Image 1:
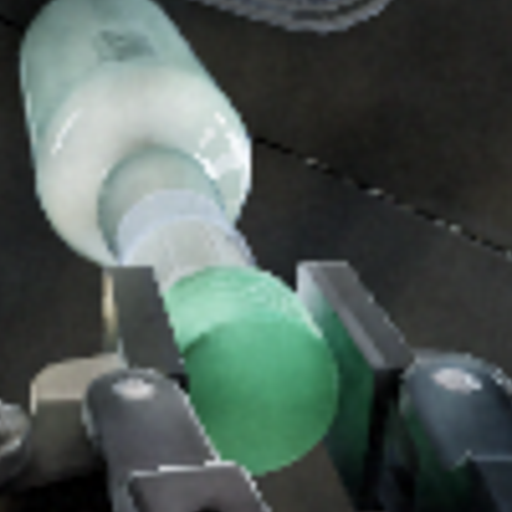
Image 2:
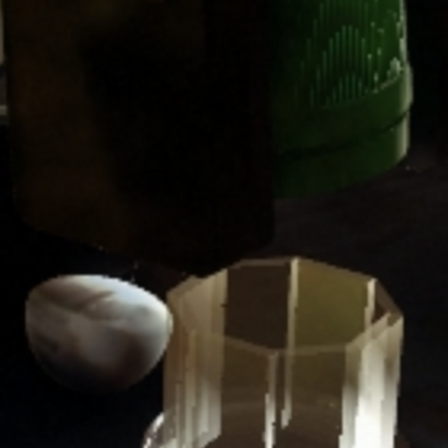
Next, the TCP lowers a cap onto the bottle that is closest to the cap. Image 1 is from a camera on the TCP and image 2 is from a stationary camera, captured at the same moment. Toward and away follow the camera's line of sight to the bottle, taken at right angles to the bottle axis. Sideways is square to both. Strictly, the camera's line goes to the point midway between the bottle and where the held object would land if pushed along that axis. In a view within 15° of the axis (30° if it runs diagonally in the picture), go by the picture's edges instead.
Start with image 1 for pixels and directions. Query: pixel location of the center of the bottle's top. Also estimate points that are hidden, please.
(203,317)

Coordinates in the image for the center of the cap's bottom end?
(224,338)

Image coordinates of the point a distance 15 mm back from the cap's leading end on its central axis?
(244,379)

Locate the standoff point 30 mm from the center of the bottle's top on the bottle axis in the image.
(244,418)

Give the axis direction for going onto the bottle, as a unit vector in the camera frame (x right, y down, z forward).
[-0.10, -0.42, 0.90]

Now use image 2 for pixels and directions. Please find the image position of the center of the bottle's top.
(284,304)

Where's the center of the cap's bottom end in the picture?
(264,153)

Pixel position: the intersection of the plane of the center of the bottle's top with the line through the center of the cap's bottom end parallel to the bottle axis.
(257,290)

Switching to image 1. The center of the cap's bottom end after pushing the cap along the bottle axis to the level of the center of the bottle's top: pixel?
(207,298)

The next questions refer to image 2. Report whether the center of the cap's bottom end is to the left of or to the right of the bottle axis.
left

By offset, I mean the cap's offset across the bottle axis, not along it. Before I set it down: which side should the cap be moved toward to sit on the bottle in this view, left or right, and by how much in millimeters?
Right, 2.4 millimeters

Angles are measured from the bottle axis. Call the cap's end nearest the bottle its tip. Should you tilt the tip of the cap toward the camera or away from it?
away

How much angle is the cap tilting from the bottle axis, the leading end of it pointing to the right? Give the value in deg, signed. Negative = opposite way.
7

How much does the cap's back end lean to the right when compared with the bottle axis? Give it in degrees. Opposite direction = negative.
-7

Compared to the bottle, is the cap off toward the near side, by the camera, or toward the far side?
Toward the far side, 2.5 mm.
